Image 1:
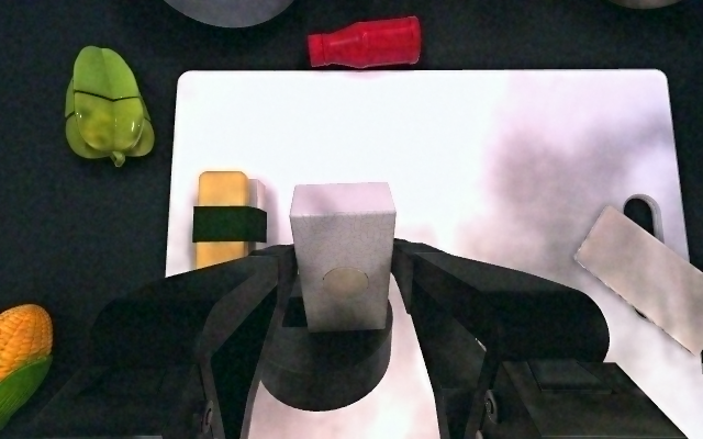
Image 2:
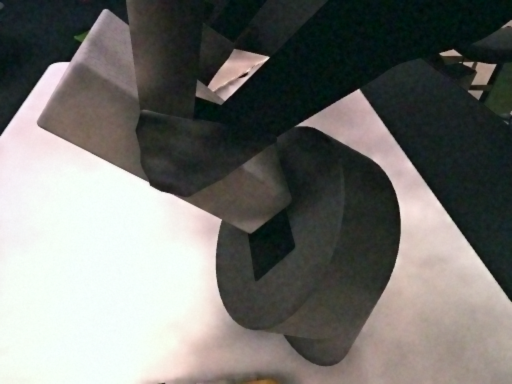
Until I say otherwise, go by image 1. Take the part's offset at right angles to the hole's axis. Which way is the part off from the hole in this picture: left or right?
right

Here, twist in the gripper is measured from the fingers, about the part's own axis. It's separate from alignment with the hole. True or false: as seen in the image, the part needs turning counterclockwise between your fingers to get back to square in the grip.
False

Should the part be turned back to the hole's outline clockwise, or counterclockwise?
clockwise

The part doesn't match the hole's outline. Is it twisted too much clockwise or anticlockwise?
anticlockwise

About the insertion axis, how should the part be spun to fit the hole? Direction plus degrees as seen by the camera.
CW 2°

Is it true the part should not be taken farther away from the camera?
No

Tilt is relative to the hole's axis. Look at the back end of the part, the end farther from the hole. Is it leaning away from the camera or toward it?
Toward it

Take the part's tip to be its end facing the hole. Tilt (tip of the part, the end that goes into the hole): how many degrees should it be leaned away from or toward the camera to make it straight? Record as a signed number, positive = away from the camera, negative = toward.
-11°

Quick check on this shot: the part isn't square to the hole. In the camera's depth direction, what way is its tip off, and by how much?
Away from the camera, 11°
